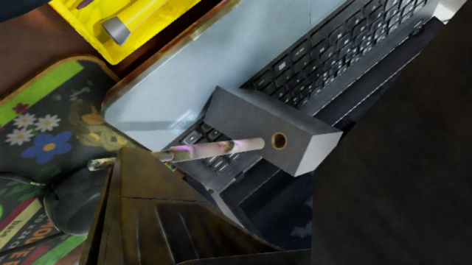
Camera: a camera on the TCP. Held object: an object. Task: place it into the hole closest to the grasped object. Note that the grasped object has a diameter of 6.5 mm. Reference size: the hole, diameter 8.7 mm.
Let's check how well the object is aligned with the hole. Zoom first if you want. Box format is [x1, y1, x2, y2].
[210, 90, 310, 190]
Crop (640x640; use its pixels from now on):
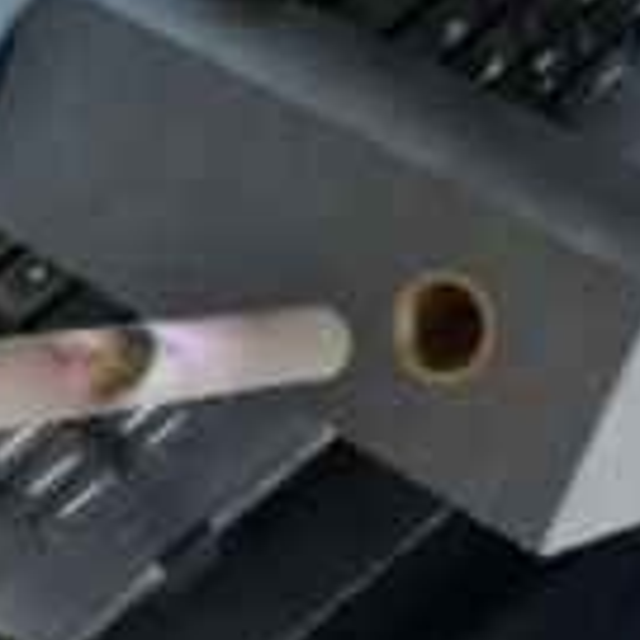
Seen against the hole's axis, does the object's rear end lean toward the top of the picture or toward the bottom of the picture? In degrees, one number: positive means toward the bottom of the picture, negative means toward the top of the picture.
0
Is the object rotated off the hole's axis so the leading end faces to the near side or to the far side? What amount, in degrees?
far side, 1°
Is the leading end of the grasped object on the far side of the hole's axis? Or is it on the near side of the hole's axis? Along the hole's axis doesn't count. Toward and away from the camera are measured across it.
far side
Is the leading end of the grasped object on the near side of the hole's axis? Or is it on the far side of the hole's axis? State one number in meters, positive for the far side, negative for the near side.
0.0057
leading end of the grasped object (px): (323, 341)
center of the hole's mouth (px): (441, 327)
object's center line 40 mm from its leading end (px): (58, 375)
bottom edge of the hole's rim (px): (448, 373)
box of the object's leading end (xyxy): [292, 305, 354, 376]
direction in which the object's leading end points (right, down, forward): [0.55, -0.04, 0.83]
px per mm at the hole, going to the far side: 9.6
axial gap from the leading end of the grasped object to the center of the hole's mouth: 0.0121 m
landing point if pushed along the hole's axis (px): (387, 332)
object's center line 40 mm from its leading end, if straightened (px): (53, 377)
